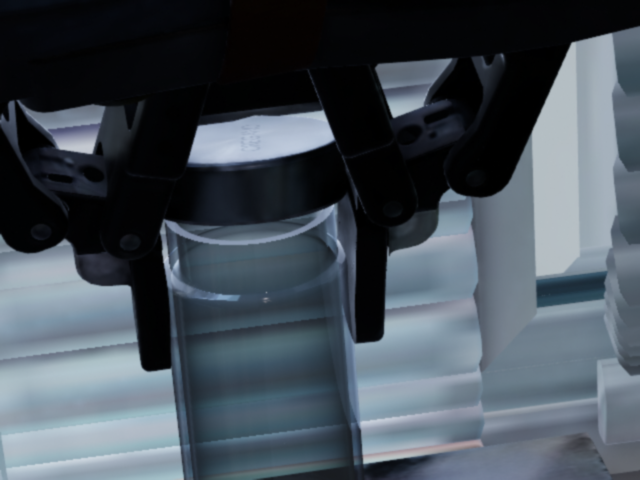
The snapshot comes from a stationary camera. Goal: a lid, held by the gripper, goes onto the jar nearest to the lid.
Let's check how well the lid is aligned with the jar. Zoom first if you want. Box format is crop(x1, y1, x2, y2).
crop(100, 30, 440, 370)
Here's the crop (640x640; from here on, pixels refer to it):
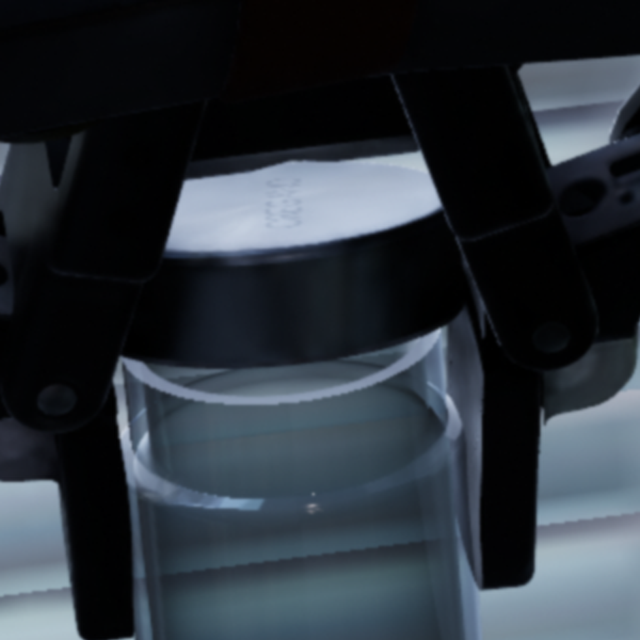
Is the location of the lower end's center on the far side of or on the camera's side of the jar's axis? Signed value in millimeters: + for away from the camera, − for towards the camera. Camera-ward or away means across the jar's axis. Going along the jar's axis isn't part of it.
-3
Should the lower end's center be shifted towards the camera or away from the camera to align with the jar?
away
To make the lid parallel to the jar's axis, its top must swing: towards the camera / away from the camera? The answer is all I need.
towards
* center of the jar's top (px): [280, 335]
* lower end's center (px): [279, 316]
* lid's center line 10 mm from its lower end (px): [272, 234]
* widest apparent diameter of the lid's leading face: 377 px
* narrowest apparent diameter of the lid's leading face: 98 px
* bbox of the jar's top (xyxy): [121, 270, 440, 404]
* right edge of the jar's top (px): [442, 320]
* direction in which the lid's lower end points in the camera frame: [0.08, 0.96, 0.28]
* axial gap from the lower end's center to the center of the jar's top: 4 mm
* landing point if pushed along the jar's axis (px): [282, 347]
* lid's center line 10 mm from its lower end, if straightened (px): [272, 238]
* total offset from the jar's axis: 3 mm
